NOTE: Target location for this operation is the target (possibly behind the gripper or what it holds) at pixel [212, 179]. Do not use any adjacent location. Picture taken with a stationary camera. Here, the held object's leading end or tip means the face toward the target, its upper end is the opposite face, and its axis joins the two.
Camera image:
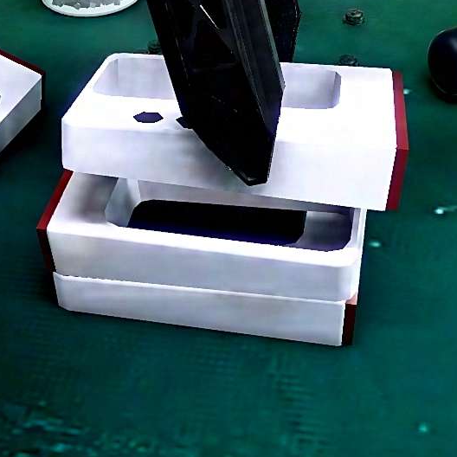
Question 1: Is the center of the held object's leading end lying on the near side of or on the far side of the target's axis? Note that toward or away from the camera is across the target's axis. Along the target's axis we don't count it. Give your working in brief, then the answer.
Leading end at [236, 145], target at [212, 179]
Gap along the axis ≈ 12.5 mm
Pushed straight on, it lands at [236, 175]
Its miss has a component of 3.9 px to the far side
Scale that way ≈ 1.89 px/mm
Offset = 3.9 / 1.89 = 2.1 mm
Answer: far side

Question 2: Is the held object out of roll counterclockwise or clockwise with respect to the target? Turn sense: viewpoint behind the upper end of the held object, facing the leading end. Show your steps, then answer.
Across its leading end, its midline runs from [84, 127] to [394, 164]
Matched to the target, that would run from [87, 124] to [394, 167]
So it's rolled about 3° counterclockwise
Answer: counterclockwise

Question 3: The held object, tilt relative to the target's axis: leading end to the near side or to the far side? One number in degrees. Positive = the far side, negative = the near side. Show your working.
If it were straight, the held object would be seen about 53° from end-on
It's seen about 66° from end-on
Its upper end leans 66 - 53 = 13° to the far side, so its leading end points to the near side
Answer: -13

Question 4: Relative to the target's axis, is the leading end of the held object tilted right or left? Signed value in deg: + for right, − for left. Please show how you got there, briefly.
Leading end at [236, 145]
10 mm back along its center line: [238, 117]
If it were straight, that would be at [235, 120]
The difference has a component of 2.9 px right
At about 3.14 px/mm, that's 2.9 / 3.14 = 0.9 mm
Its upper end leans asin(0.9 / 10) = 5° that way, so its leading end points left
Answer: -5

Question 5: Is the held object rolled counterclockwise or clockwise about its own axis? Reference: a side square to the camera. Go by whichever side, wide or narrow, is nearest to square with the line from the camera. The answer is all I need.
clockwise

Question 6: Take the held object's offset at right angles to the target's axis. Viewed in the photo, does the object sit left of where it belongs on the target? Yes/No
No

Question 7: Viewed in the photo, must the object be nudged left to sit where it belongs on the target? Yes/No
Yes
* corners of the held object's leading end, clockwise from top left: [108, 92], [392, 124], [397, 212], [56, 169]
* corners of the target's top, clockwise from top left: [96, 108], [373, 134], [357, 267], [38, 228]
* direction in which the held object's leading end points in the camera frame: [-0.05, 0.87, 0.49]
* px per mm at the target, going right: 3.0
